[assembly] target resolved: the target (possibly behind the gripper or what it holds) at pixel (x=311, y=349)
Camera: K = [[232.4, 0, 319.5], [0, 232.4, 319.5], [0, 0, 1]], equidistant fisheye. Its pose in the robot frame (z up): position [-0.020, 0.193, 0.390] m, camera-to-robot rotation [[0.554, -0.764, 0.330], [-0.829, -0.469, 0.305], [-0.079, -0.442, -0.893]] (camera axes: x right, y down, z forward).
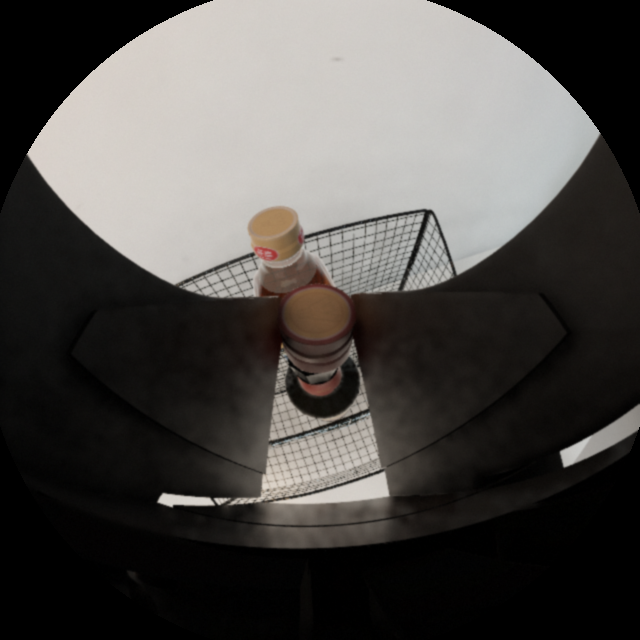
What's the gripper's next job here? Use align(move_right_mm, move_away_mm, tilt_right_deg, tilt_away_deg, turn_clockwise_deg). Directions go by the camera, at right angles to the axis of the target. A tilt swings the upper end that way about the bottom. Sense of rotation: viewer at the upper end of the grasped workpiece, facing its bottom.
align(-3.6, 0.2, -6, -11, 0)
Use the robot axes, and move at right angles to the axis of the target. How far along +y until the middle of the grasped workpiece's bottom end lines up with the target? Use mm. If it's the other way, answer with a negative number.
3
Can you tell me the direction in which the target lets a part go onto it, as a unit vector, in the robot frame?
[0.00, 0.00, -1.00]
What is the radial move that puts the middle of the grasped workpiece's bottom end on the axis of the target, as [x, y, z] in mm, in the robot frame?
[-2.6, 2.5, 0.0]
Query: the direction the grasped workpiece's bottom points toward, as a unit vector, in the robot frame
[-0.20, -0.07, -0.98]
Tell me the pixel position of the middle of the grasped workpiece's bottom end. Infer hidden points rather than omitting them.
[317, 344]
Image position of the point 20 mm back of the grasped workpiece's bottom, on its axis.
[316, 317]
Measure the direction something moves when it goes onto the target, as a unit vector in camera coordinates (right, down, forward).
[0.08, 0.44, 0.89]
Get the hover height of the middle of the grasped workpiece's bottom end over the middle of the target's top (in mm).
5 mm
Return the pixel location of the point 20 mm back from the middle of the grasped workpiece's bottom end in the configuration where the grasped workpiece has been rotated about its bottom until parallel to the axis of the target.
[313, 326]
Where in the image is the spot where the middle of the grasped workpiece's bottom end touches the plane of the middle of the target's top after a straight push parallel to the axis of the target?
[318, 348]
